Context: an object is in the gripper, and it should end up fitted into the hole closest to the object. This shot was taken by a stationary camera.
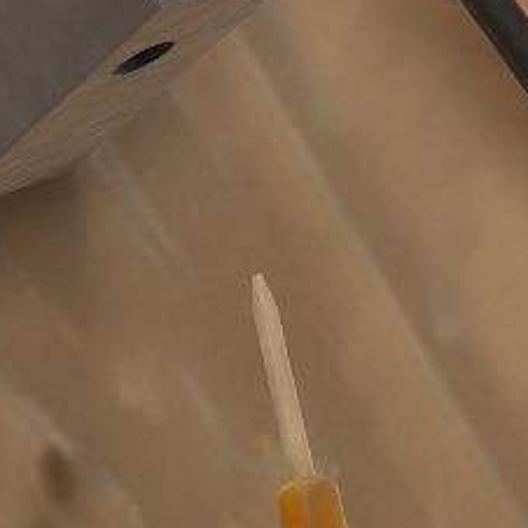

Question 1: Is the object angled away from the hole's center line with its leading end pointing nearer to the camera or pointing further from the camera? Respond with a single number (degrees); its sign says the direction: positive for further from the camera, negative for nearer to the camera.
9
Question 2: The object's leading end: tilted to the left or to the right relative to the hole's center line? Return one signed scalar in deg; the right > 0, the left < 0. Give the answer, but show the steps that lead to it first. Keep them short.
Leading end at (257, 275)
20 mm back along its center line: (302, 479)
If it were straight, that would be at (353, 463)
The difference has a component of 52.0 px to the left
At about 10.62 px/mm, that's 52.0 / 10.62 = 4.9 mm
Its tail end leans asin(4.9 / 20) = 14° that way, so its leading end points to the right
Answer: 14
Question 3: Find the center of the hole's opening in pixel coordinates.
(143, 58)
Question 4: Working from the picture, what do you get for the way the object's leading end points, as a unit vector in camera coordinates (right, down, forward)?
[-0.22, -0.89, 0.40]
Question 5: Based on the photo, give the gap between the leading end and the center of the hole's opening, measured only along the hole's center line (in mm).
24.5
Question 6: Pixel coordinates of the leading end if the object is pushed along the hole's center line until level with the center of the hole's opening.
(145, 56)
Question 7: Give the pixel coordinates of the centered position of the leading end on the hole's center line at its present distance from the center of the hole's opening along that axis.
(255, 277)
